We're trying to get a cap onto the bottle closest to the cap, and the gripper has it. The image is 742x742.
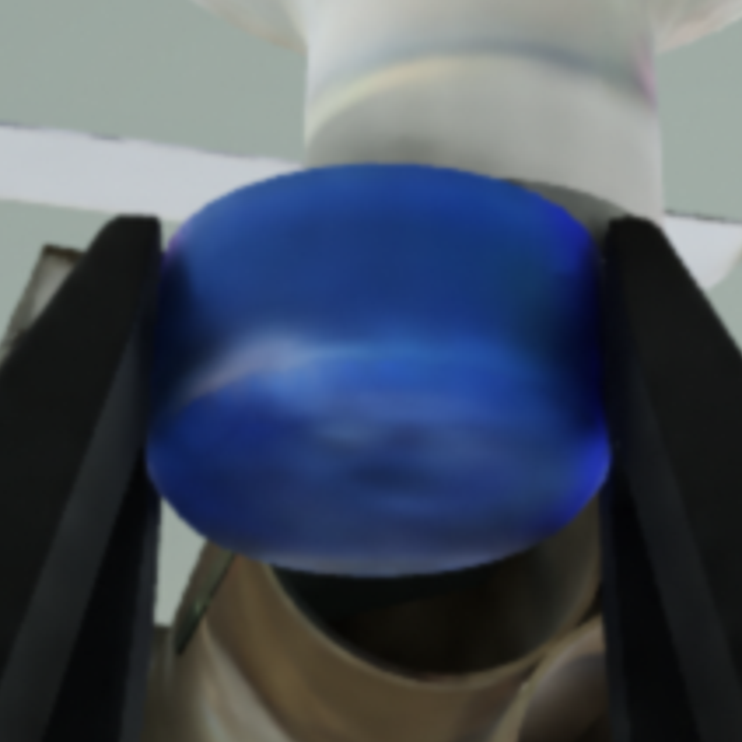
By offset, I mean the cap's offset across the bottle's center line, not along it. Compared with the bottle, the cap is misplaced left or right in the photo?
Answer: Left
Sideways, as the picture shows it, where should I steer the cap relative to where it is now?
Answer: Further right
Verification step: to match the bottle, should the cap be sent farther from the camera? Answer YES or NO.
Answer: YES
